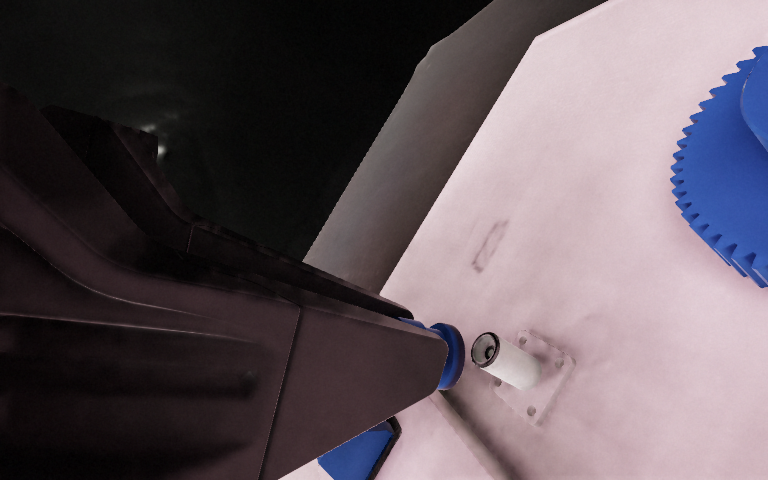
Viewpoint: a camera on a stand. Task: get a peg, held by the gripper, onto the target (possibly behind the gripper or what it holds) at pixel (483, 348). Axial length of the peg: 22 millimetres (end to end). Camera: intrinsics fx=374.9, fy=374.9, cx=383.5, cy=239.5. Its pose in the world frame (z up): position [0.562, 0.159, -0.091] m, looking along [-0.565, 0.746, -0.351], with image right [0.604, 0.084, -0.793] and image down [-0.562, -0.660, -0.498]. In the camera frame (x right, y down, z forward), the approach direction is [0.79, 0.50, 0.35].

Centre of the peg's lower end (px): x=447, y=356
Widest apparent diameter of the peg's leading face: 66 px
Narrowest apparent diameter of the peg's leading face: 37 px
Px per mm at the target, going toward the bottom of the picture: 4.5
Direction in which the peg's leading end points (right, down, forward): [0.89, 0.25, 0.38]
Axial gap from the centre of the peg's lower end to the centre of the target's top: 5.3 mm
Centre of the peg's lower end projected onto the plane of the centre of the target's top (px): x=463, y=365
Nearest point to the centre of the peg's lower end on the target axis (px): x=466, y=339
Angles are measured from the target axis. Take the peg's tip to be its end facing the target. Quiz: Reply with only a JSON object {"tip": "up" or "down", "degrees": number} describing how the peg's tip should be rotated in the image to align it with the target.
{"tip": "down", "degrees": 15}
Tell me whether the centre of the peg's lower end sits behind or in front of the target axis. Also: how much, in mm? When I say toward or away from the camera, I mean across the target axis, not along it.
3.6 mm behind
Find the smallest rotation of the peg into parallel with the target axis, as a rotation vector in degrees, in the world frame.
[-11, 10, 0]
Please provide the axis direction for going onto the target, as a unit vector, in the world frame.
[0.00, 0.00, -1.00]
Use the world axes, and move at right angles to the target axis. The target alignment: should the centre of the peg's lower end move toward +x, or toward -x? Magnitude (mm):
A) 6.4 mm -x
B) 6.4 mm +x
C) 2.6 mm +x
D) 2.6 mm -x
B
